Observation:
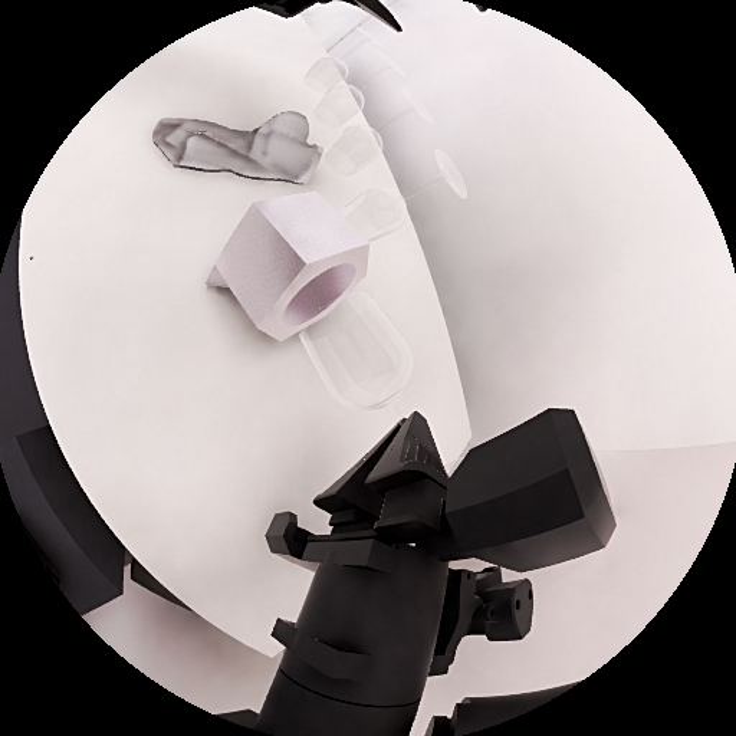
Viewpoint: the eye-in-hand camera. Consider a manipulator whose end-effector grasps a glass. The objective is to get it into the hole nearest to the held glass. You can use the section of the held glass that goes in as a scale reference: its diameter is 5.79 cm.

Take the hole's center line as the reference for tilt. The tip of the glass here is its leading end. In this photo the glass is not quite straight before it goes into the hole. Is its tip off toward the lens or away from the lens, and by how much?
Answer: Away from the lens, 5.7°

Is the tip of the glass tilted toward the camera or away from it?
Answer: away

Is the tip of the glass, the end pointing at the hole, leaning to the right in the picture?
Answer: Yes

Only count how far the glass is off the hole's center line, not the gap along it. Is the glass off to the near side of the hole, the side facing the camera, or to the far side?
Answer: far

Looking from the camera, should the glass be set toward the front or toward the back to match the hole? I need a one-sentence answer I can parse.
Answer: It should be set toward the front.
